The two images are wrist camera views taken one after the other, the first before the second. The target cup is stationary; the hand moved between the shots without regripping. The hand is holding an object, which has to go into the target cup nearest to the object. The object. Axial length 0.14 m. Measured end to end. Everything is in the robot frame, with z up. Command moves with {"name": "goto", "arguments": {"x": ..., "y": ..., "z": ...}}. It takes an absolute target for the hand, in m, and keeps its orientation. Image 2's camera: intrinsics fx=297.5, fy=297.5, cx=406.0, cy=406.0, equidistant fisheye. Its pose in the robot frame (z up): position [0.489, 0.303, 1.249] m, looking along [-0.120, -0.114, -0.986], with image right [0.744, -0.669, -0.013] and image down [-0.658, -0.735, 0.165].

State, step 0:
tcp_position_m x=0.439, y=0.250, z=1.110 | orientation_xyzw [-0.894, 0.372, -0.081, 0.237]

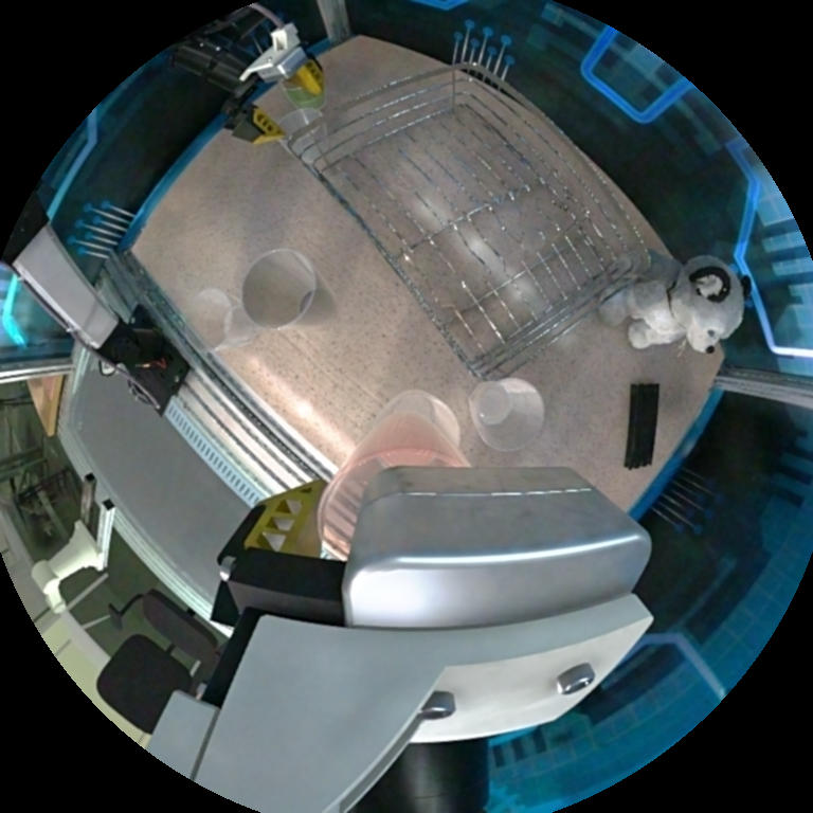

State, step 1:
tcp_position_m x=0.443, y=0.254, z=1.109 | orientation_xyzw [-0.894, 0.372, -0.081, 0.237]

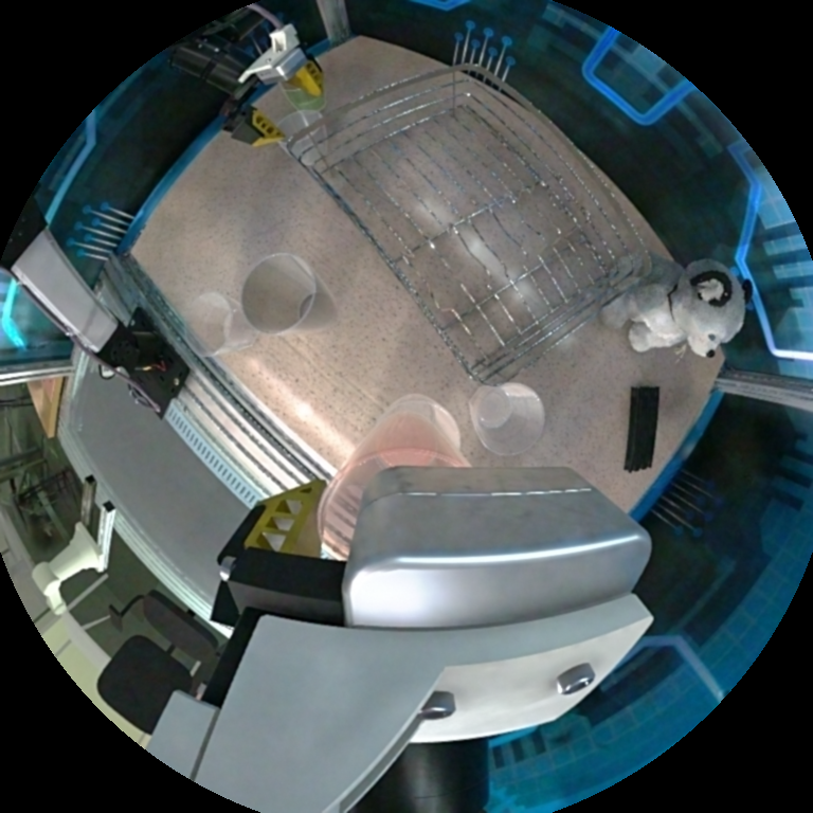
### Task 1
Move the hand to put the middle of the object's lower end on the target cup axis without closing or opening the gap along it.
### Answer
{"name": "goto", "arguments": {"x": 0.447, "y": 0.245, "z": 1.109}}
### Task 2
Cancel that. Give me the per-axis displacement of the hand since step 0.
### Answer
x=0.004, y=0.004, z=-0.001
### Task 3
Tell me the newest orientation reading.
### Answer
[-0.894, 0.372, -0.081, 0.237]
